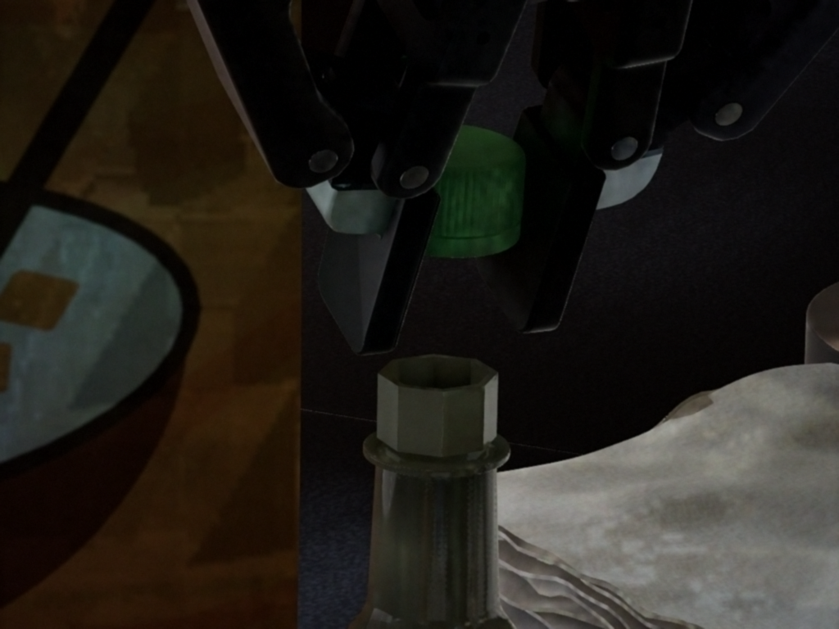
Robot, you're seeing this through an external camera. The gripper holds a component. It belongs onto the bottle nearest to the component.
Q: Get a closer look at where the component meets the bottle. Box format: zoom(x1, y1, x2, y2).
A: zoom(230, 90, 650, 510)
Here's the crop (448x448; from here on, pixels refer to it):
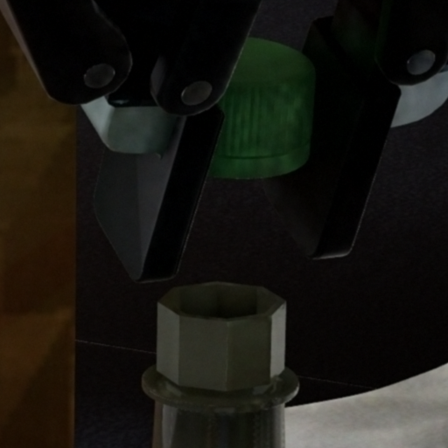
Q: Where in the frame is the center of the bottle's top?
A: [221, 301]
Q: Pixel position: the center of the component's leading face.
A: [229, 150]
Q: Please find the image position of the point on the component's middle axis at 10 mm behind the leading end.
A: [233, 92]
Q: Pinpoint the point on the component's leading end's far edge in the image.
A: [230, 122]
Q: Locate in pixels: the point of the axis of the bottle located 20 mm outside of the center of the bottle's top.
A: [224, 185]
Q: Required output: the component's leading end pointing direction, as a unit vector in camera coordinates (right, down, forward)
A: [-0.06, 0.92, 0.38]
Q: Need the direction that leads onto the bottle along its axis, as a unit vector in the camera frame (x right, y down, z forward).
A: [-0.02, 0.96, 0.29]
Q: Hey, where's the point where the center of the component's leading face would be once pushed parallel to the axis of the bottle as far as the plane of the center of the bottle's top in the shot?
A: [226, 300]
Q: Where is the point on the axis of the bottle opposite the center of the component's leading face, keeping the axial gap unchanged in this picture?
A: [225, 151]
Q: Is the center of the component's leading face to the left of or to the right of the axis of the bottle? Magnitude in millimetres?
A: 0.7 mm right
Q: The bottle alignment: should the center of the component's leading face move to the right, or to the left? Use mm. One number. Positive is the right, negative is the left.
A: -0.7
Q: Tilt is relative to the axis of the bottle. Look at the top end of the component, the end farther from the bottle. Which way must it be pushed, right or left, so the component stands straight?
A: Left
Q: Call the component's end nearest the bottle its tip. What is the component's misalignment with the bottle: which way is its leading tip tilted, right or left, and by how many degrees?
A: Left, 3 degrees
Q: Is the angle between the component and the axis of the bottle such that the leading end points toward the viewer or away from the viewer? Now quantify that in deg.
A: 5° away
